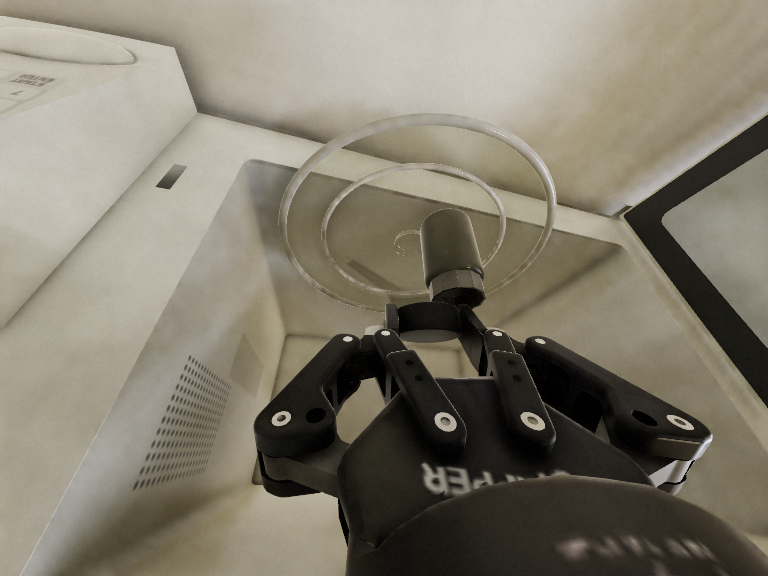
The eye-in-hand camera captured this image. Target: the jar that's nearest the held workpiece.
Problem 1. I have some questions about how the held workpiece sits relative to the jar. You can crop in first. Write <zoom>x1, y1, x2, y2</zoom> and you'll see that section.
<zoom>340, 210, 520, 390</zoom>
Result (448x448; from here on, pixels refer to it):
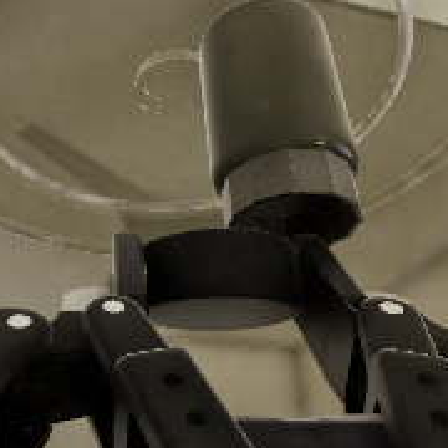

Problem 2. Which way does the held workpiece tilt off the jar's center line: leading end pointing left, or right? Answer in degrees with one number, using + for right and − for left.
3

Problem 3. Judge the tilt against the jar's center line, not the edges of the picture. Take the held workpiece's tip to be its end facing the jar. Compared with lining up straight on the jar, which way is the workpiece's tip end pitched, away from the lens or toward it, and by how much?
Toward the lens, 9°

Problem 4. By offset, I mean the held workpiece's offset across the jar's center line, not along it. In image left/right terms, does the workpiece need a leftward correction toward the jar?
No
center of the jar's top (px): (293, 226)
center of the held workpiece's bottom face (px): (214, 253)
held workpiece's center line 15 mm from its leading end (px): (217, 308)
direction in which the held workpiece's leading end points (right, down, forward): [0.01, -0.92, 0.40]
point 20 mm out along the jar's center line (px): (305, 293)
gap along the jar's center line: 8.2 mm
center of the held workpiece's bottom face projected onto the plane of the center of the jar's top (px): (211, 226)
